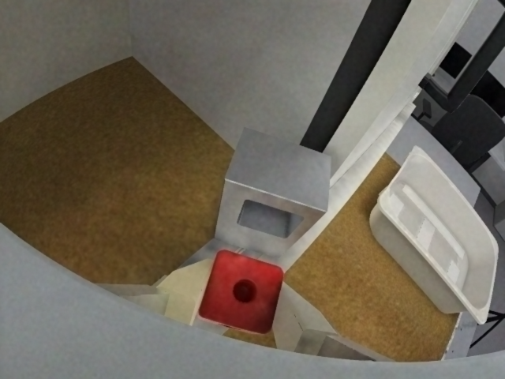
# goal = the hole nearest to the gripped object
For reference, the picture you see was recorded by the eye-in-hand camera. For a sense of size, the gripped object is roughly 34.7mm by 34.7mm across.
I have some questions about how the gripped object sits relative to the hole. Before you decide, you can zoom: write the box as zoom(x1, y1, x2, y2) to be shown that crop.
zoom(140, 150, 360, 370)
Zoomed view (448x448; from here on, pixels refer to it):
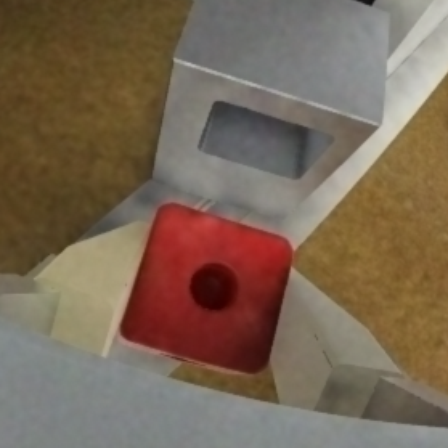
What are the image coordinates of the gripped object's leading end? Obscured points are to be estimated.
(217, 234)
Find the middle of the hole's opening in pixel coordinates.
(261, 144)
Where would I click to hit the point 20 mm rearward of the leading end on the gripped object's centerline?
(197, 305)
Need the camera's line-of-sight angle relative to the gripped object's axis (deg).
73
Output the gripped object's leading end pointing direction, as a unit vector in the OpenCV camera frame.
[0.24, -0.80, 0.55]
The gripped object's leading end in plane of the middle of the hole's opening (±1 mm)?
No
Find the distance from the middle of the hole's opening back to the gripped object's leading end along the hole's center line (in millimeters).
32
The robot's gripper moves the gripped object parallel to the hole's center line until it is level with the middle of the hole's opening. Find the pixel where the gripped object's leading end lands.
(243, 133)
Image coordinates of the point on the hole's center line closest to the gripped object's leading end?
(237, 243)
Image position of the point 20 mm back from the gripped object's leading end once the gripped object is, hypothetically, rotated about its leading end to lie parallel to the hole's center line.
(198, 305)
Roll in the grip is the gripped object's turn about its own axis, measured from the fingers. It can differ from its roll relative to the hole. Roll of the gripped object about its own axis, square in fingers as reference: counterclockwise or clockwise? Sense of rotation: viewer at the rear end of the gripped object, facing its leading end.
Clockwise
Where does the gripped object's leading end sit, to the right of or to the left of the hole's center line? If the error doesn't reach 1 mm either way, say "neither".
Left
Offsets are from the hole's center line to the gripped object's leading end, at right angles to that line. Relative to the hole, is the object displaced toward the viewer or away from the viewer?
Toward the viewer
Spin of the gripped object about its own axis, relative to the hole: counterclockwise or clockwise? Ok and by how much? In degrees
2 degrees clockwise
